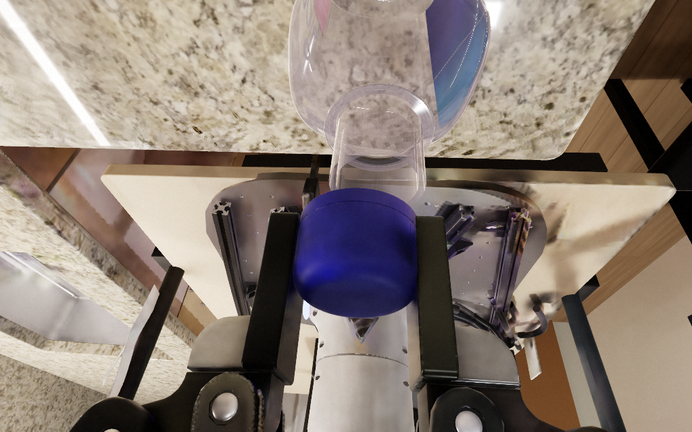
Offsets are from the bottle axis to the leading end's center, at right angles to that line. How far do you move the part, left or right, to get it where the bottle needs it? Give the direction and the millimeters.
4.2 mm right
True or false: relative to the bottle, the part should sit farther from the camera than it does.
False
